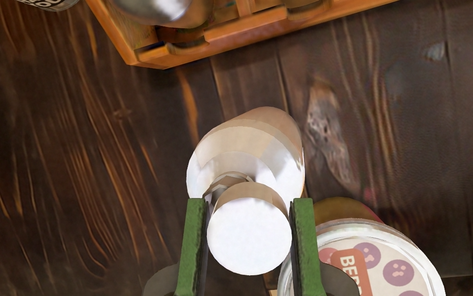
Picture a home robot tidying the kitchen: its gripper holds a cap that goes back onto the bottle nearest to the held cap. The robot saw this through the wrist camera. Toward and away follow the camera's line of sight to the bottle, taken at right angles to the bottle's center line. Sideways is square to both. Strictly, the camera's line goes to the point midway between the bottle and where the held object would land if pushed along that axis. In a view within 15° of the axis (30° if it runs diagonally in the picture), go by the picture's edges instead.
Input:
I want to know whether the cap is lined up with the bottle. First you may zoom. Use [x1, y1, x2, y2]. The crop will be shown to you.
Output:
[170, 110, 350, 290]
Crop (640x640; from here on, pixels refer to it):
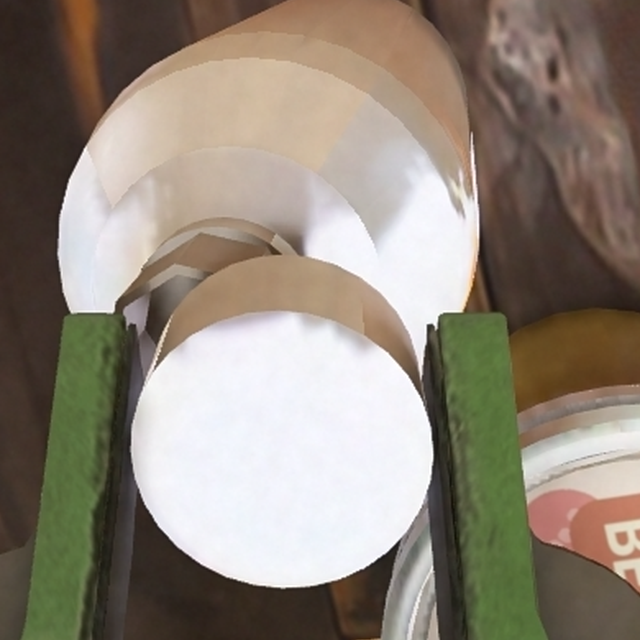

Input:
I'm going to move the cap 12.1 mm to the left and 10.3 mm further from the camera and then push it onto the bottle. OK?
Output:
Not yet. Tilt the cap's back end 7 degrees to the left, pivoting on its leading end. Then make that move, and guide it straight on.

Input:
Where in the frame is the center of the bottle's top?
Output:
(195, 357)

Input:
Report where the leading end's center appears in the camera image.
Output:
(286, 380)

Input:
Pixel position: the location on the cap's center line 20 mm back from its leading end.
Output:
(279, 460)

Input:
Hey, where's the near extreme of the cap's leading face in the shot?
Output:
(342, 266)

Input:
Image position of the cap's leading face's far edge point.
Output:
(232, 488)

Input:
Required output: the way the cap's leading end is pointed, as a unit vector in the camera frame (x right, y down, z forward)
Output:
[0.08, -0.22, 0.97]

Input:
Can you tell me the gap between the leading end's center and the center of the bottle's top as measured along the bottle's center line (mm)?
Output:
16.4 mm

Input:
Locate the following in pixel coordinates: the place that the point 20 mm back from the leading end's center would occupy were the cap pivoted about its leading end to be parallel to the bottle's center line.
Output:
(259, 451)

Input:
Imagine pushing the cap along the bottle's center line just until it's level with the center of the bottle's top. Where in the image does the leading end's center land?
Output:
(302, 335)
